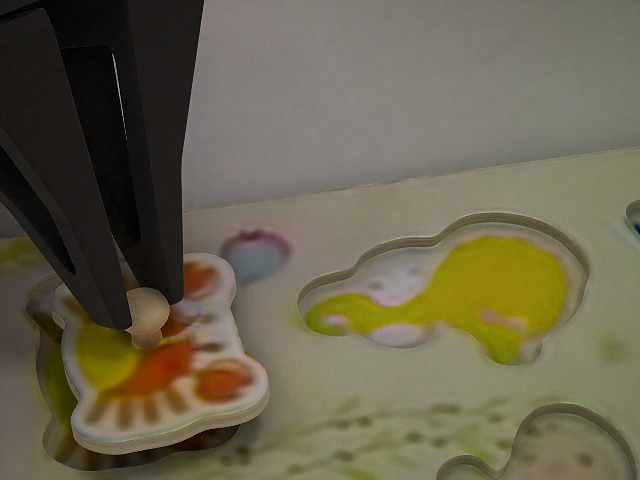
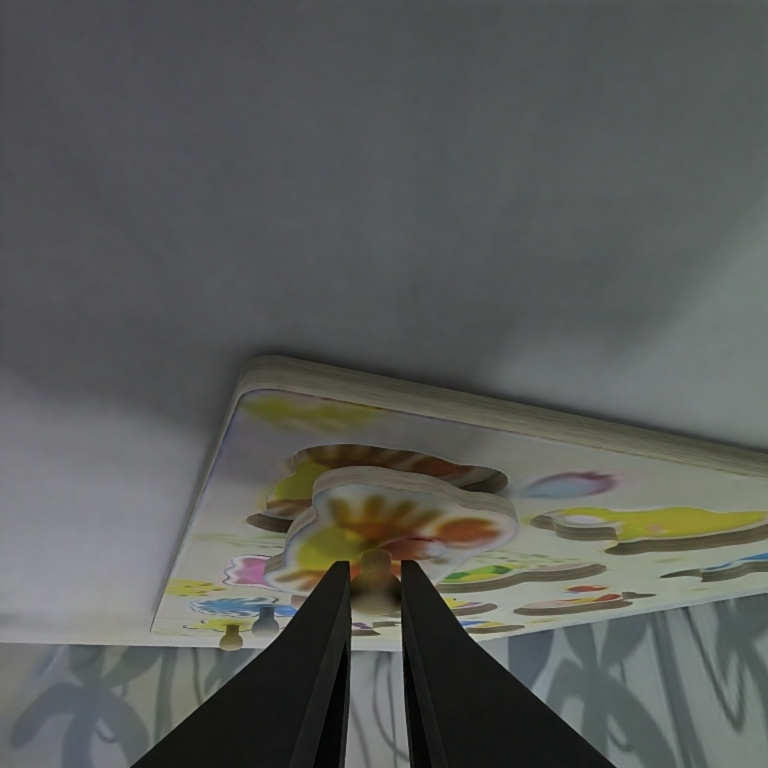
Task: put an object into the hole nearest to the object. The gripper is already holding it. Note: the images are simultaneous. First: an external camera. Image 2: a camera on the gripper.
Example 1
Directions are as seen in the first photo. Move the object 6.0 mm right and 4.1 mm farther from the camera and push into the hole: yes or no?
No. That move goes the wrong way. Swing the object's tail end 6° right and 9° closer to the camera, pivoting on its leading end. Shift the object 6.0 mm left and 4.1 mm farther from the camera. Then push it straight in.
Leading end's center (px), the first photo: (157, 352)
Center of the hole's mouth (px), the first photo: (131, 358)
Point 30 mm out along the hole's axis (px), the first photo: (127, 270)
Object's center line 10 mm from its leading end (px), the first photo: (152, 319)
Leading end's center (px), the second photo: (382, 542)
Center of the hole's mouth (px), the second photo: (367, 504)
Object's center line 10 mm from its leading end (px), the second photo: (381, 587)
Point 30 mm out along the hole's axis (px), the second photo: (366, 658)
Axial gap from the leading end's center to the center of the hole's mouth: 6.6 mm
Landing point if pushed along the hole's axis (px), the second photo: (381, 513)
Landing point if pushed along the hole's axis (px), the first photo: (158, 371)
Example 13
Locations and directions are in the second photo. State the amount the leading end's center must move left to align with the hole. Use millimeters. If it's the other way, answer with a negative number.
3.2
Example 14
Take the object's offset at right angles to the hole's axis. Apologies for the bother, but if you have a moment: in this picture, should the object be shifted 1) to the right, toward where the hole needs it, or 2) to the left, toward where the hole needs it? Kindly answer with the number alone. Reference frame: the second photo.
2
